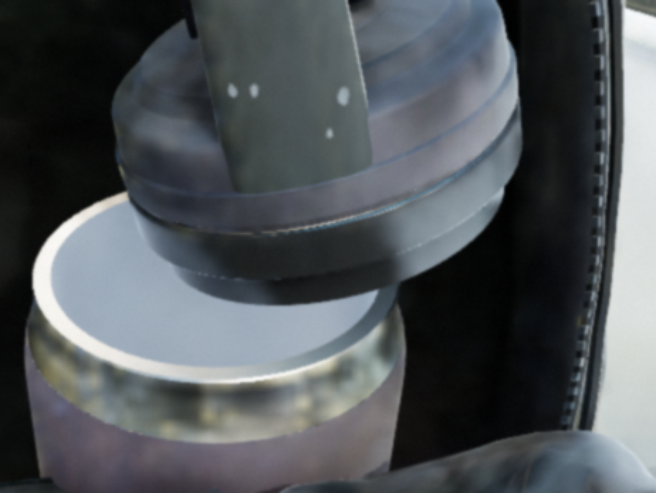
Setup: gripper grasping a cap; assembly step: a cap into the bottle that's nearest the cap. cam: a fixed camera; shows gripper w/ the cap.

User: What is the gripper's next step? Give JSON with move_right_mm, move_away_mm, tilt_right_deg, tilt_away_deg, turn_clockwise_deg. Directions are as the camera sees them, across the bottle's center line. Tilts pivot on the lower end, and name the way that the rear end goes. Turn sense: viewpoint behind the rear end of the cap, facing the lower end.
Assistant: {"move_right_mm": -23.1, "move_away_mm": -4.3, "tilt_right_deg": 14, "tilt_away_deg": -1, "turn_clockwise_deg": 0}
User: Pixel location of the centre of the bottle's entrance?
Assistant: (213, 266)
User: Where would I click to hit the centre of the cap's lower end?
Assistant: (327, 207)
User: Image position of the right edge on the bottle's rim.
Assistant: (381, 271)
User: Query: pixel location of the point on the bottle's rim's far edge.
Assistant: (223, 186)
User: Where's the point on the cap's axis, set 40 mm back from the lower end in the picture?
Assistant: (289, 17)
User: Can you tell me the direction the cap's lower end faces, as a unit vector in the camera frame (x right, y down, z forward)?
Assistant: [0.27, 0.76, 0.59]
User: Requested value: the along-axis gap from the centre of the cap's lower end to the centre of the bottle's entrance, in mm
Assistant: 12.5 mm
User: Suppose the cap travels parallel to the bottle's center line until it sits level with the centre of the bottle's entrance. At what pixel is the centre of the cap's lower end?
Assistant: (322, 258)
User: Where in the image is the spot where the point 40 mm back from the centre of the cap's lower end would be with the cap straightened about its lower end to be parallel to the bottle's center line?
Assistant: (344, 12)
